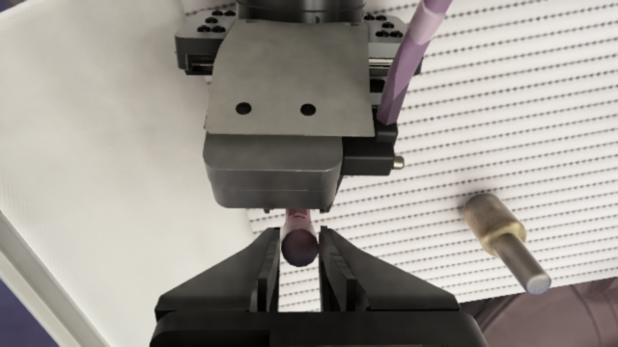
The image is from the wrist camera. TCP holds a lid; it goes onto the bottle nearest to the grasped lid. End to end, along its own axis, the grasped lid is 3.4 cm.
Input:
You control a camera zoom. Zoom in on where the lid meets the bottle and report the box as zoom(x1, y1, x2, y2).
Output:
zoom(230, 150, 390, 310)
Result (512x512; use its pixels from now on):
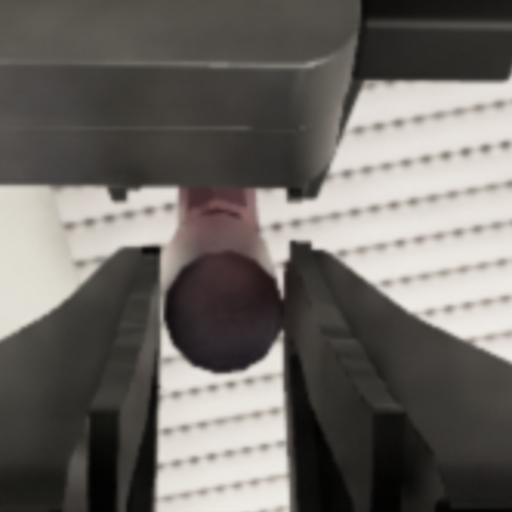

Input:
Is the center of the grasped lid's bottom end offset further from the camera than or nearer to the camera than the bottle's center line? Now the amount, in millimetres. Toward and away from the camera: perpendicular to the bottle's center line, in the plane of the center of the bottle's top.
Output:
3.0 mm nearer

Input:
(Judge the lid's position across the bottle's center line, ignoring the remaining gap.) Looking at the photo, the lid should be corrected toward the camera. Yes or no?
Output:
No

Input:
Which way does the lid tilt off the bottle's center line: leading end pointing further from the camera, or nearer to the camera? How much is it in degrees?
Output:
24° further

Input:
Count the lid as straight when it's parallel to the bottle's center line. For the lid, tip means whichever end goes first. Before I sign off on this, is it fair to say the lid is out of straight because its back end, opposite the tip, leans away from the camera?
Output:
No
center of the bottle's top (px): (218, 234)
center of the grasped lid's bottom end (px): (217, 270)
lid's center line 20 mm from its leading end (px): (221, 294)
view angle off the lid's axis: 9°
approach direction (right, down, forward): [-0.04, -0.43, 0.90]
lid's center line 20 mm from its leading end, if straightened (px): (219, 356)
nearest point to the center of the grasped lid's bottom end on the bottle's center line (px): (219, 288)
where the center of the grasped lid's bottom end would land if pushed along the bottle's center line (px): (215, 217)
